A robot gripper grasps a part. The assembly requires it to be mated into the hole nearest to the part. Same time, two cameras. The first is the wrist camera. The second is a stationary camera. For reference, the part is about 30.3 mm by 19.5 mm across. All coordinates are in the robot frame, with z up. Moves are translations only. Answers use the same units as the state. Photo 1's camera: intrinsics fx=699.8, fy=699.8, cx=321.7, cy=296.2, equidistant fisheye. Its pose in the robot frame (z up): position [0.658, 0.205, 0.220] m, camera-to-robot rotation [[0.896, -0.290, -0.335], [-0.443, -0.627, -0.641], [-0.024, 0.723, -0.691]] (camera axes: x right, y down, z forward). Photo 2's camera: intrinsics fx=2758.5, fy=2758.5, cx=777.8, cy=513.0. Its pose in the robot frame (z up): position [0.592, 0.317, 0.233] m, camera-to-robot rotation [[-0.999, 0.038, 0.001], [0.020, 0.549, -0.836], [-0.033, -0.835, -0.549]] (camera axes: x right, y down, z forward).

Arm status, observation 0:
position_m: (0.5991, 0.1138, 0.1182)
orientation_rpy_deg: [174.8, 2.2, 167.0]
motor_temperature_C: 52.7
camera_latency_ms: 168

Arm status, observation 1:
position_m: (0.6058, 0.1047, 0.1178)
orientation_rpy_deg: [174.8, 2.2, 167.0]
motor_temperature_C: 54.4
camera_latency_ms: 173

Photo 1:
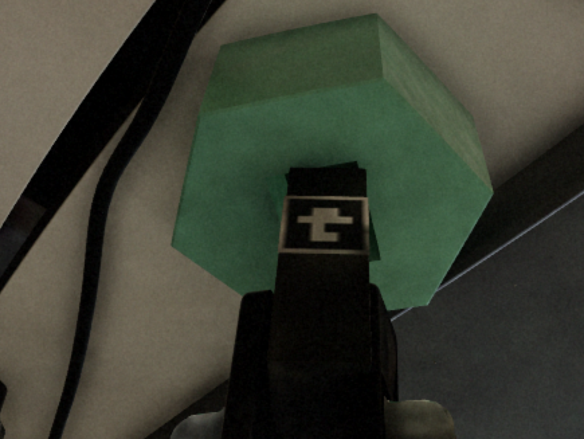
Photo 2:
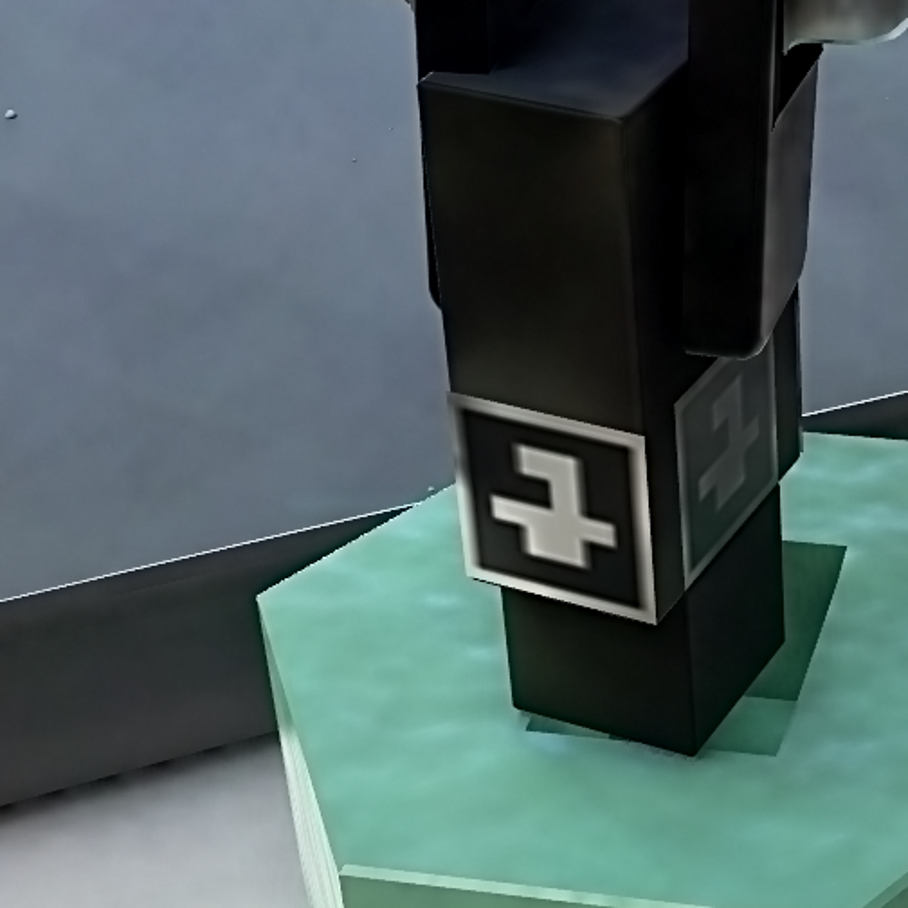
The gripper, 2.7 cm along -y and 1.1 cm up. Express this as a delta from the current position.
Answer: (0.0000, -0.0270, 0.0110)
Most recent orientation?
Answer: [174.8, 2.2, 167.0]
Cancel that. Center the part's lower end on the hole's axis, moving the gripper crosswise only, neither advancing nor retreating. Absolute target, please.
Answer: (0.6018, 0.0975, 0.1178)
